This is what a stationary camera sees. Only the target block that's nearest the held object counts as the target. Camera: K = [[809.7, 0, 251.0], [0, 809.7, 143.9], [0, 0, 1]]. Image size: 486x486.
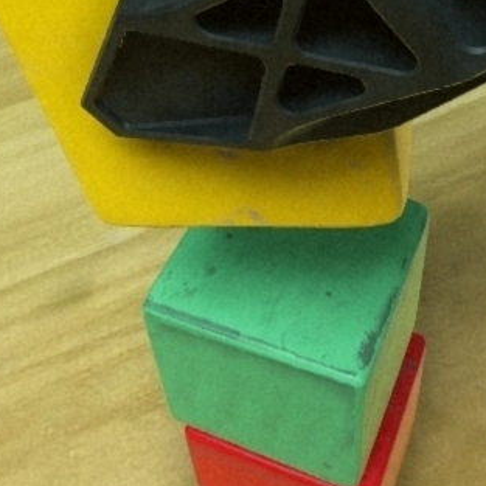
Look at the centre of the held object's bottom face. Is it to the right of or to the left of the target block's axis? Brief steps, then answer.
Bottom at (270, 125), target block at (290, 251)
Gap along the axis ≈ 34.6 mm
Pushed straight on, it lands at (280, 273)
Its miss has a component of 12.0 px left
Scale that way ≈ 5.76 px/mm
Offset = 12.0 / 5.76 = 2.1 mm
Final answer: Left
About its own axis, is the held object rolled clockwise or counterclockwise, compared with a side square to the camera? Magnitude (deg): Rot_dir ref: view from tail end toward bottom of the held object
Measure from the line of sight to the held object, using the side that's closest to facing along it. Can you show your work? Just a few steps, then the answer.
Across its bottom, its midline runs from (139, 130) to (414, 120)
Square to the camera, that would run from (133, 161) to (408, 90)
So it's rolled about 19° clockwise
Final answer: Clockwise, 19 deg
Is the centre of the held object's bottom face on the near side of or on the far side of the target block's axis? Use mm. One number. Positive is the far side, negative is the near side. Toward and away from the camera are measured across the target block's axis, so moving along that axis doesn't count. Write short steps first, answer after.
Bottom at (270, 125), target block at (290, 251)
Gap along the axis ≈ 34.6 mm
Pushed straight on, it lands at (280, 273)
Its miss has a component of 21.3 px to the near side
Scale that way ≈ 4.63 px/mm
Offset = 21.3 / 4.63 = 4.6 mm
Final answer: -4.6
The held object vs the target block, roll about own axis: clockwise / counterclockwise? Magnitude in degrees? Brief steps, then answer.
Across its bottom, its midline runs from (139, 130) to (414, 120)
Matched to the target block, that would run from (151, 109) to (408, 144)
So it's rolled about 13° counterclockwise
Final answer: Counterclockwise, 13 deg
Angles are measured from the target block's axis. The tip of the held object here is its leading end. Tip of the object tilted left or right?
Right
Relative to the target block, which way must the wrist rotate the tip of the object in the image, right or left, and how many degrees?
Left, 8 degrees
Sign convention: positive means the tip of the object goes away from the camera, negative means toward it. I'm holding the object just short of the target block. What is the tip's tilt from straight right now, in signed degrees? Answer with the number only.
-3
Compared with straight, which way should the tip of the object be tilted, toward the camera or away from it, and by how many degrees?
Away from the camera, 3°
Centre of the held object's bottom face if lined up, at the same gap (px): (283, 103)
